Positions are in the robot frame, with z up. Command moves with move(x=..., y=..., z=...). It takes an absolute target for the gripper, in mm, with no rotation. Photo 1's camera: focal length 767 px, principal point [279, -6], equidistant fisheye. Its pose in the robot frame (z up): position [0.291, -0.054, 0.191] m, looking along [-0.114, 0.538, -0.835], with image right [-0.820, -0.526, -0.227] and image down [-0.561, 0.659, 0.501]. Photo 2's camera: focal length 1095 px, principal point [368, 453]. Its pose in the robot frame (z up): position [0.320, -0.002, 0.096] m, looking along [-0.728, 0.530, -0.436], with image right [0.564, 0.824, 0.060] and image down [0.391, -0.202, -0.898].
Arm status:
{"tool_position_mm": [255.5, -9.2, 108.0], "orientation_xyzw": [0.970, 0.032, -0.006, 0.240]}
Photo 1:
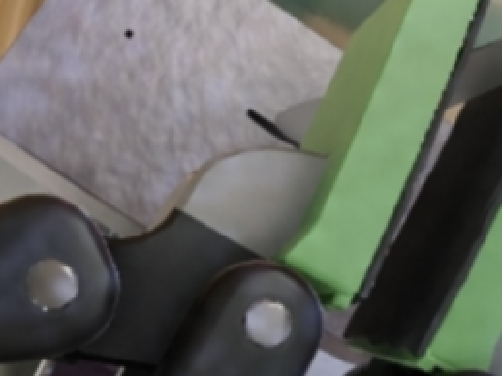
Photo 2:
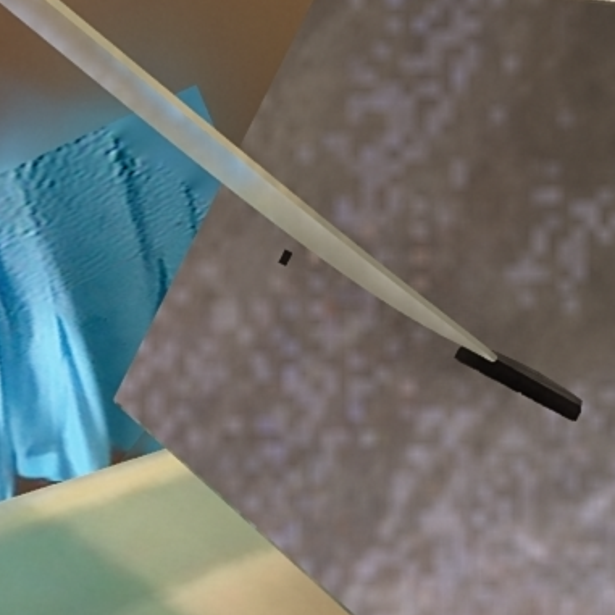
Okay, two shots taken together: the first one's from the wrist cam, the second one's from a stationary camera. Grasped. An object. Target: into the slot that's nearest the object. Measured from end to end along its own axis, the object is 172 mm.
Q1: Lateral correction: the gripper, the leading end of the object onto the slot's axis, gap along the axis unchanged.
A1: move(x=259.2, y=-9.4, z=107.7)
